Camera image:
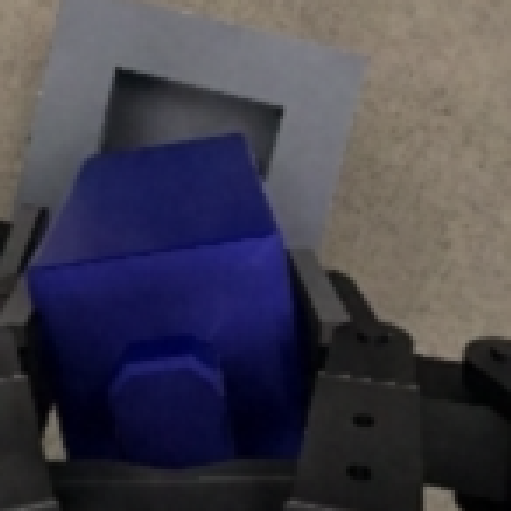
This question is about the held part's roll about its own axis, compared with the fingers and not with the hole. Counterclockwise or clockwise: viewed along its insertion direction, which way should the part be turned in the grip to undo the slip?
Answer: It should be turned clockwise in the grip.
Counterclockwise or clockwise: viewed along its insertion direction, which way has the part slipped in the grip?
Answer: It has slipped counterclockwise in the grip.
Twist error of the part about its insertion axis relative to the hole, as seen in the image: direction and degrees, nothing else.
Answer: counterclockwise 23°
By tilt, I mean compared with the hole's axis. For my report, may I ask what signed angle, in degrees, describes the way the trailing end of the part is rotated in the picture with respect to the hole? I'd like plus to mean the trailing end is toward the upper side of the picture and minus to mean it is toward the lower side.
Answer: -8°
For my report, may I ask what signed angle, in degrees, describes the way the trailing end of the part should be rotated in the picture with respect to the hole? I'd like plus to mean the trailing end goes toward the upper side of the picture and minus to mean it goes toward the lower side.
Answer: +8°
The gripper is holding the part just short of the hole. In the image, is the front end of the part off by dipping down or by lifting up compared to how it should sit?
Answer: up
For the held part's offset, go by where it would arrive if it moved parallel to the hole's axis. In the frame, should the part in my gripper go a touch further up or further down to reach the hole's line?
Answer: up
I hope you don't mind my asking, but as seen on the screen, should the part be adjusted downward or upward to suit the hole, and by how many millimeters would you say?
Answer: Upward, 13.2 mm
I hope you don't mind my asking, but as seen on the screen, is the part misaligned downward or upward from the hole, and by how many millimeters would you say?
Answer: Downward, 13.2 mm
